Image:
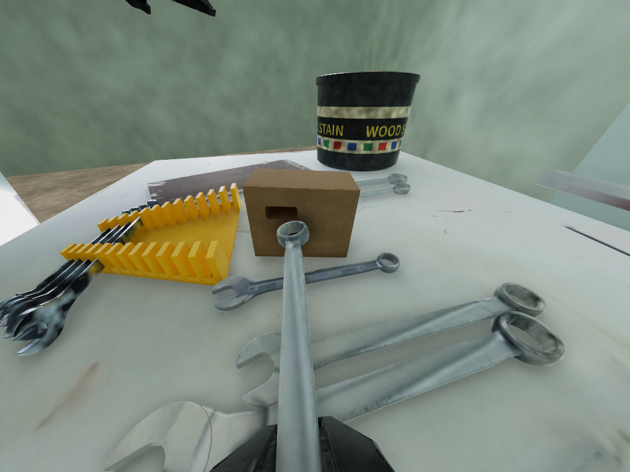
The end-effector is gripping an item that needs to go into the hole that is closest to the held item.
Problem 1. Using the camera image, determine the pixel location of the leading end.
(292,225)
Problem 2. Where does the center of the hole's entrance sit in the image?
(281,213)
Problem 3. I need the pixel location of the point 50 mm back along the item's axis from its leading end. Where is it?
(294,292)
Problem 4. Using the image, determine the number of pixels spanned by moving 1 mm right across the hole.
1.7
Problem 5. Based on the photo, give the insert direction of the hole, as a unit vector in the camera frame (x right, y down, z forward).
[-0.04, -0.59, 0.81]
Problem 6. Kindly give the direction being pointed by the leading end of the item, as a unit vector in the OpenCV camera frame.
[-0.11, -0.57, 0.82]
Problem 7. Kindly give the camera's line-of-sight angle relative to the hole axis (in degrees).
30°
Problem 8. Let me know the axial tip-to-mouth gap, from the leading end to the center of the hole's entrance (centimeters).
0.30 cm
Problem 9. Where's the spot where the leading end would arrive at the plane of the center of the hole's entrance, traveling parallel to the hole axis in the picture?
(293,223)
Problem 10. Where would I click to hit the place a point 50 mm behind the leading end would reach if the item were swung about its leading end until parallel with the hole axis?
(285,295)
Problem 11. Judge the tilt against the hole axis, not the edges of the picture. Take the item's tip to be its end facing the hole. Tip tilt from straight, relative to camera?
2° away from the camera.
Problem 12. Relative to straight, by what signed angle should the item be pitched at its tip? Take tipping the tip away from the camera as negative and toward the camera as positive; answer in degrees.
+2°
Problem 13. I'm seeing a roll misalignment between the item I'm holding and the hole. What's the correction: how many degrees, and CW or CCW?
12° CW
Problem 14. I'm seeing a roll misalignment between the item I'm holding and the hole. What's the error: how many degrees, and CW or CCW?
12° CCW
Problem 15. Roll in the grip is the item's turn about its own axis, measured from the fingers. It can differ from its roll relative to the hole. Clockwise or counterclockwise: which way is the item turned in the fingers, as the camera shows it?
counterclockwise
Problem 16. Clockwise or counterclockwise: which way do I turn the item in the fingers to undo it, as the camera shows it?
clockwise
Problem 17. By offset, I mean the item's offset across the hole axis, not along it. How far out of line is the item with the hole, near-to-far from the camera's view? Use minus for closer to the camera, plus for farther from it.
+5.5 mm
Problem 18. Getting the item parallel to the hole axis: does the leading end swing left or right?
Right
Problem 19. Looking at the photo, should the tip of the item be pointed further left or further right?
It should be pointed further right.
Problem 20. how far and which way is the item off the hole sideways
7.9 mm right
